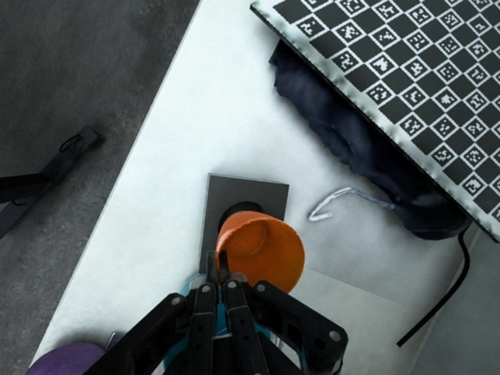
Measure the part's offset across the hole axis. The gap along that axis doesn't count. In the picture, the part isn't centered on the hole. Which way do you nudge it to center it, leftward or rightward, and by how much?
Rightward, 4.8 mm
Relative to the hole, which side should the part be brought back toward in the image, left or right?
Right
